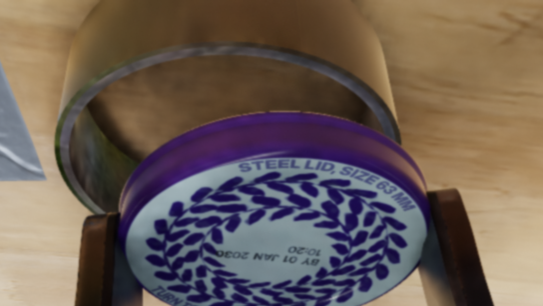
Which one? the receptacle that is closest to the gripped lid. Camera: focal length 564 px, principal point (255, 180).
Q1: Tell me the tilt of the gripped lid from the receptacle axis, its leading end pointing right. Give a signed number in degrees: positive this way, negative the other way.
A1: -1.0

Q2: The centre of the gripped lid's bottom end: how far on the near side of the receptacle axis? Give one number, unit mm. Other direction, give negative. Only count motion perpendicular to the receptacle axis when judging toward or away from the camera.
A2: 5.6

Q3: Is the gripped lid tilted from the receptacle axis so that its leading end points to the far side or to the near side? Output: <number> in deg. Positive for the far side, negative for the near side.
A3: 4.4

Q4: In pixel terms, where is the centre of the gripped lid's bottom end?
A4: (273, 220)

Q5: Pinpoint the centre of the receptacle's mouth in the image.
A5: (230, 172)

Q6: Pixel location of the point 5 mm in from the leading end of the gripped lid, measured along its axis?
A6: (275, 239)

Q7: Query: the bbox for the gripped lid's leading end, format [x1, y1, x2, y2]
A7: [119, 109, 426, 294]

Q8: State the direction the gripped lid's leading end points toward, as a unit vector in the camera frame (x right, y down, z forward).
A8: [-0.04, -0.77, 0.64]

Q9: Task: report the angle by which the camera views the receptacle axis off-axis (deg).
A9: 53.9°

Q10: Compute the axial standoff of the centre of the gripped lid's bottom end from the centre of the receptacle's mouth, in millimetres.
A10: 17.3 mm

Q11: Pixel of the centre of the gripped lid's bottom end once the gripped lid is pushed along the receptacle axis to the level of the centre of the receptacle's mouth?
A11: (270, 157)

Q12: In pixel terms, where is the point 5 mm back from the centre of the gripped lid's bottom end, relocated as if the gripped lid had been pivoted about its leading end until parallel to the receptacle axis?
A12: (274, 240)

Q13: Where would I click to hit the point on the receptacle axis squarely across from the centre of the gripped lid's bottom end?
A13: (230, 234)

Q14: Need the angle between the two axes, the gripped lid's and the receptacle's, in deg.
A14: 4.5°
